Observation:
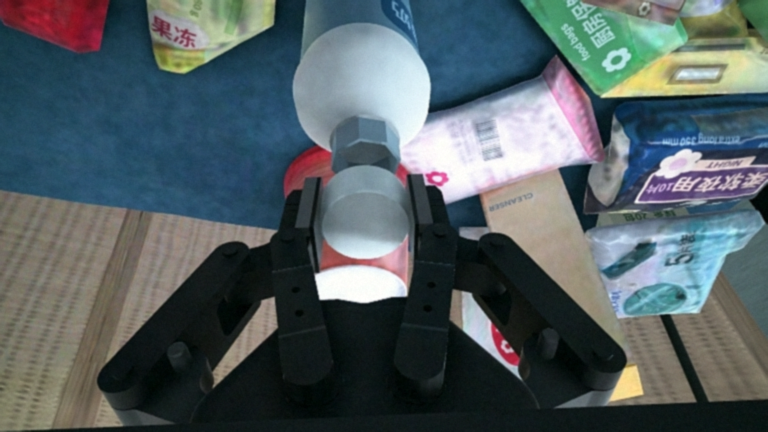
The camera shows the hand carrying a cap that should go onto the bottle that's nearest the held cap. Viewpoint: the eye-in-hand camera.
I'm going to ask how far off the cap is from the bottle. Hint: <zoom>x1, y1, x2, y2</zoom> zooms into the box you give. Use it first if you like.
<zoom>280, 120, 450, 290</zoom>
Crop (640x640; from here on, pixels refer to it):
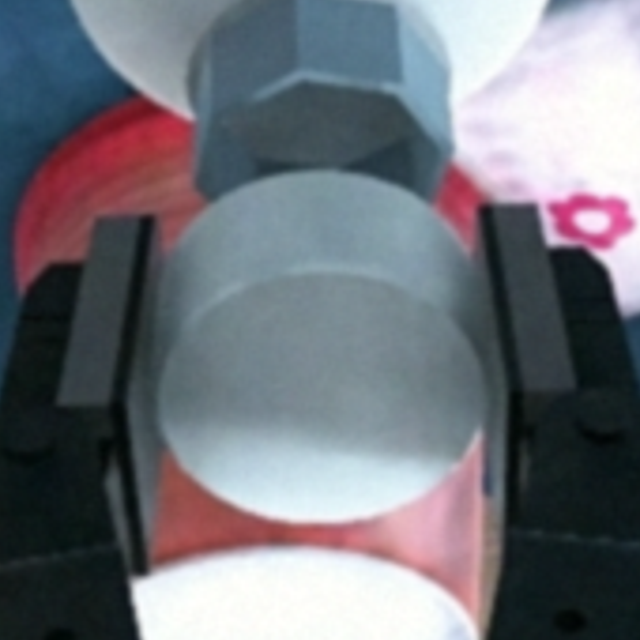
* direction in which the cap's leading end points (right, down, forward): [-0.05, -0.62, 0.78]
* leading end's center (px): x=319, y=306
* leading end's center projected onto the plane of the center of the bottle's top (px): x=314, y=204

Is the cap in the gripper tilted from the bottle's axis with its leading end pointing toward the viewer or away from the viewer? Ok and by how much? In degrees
away, 12 deg

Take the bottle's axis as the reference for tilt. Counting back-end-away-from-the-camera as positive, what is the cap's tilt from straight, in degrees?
-12 degrees
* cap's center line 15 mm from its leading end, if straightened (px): x=324, y=412

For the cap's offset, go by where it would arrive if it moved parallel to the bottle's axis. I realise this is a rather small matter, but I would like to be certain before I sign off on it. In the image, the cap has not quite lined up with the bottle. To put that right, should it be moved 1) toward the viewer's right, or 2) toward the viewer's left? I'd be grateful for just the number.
1

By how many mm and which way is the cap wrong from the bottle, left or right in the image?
1.4 mm left
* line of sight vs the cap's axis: 37 deg
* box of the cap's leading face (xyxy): [157, 170, 477, 428]
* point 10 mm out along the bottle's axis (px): x=327, y=231
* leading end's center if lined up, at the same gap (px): x=329, y=271

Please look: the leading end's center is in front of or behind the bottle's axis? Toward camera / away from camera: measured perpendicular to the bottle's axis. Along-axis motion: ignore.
behind

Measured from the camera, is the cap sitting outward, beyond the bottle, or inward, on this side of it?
Outward
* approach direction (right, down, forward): [-0.06, -0.77, 0.63]
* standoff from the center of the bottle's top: 16.0 mm
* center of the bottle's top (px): x=324, y=169
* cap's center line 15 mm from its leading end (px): x=322, y=391
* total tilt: 12 deg
